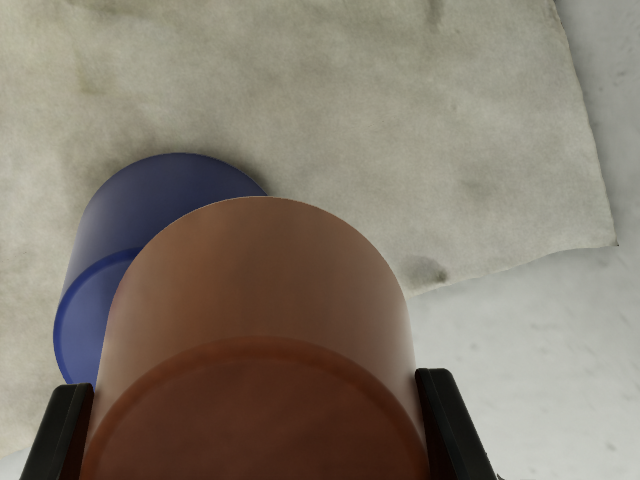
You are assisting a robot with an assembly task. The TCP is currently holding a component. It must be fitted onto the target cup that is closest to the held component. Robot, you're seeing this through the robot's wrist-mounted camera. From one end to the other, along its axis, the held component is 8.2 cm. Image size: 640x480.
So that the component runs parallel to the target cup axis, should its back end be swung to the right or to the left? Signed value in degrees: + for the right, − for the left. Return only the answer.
+2
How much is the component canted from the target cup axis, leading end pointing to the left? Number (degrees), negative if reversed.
-2
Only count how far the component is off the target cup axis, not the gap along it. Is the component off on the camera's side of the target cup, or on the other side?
the camera's side
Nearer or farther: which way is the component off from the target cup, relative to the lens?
Nearer
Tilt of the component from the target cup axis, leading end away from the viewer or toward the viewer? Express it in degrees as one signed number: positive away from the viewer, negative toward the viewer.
+6
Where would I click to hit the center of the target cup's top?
(154, 345)
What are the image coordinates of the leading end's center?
(260, 344)
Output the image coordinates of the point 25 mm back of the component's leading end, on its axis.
(260, 378)
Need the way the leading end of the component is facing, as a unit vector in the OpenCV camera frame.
[-0.07, -0.17, 0.98]
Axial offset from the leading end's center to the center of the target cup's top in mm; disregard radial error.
6.2 mm
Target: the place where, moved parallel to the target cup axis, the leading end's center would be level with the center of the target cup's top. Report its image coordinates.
(260, 335)
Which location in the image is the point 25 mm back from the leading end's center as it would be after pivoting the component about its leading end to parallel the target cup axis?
(261, 389)
